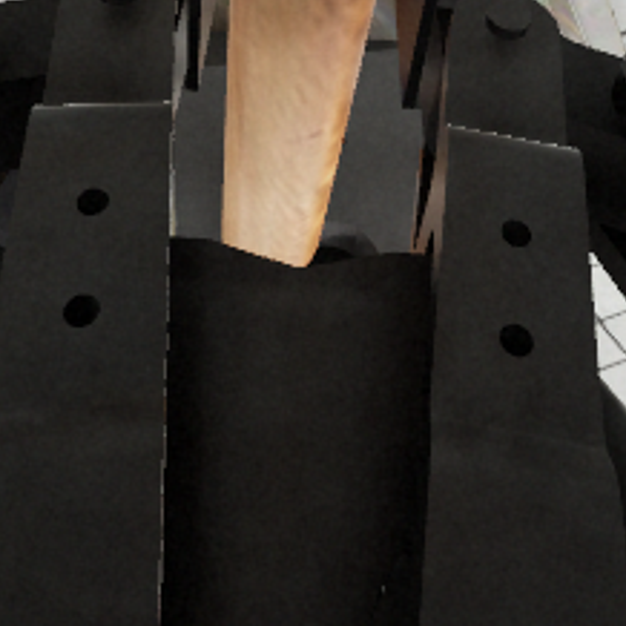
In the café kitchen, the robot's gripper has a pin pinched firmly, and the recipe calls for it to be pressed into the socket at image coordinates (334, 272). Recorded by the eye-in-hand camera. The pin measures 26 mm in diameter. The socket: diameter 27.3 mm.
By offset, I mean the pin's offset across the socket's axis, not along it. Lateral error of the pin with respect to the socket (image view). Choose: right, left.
Left

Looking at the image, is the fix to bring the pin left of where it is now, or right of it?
The fix is to bring it right.

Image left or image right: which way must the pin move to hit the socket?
Image right
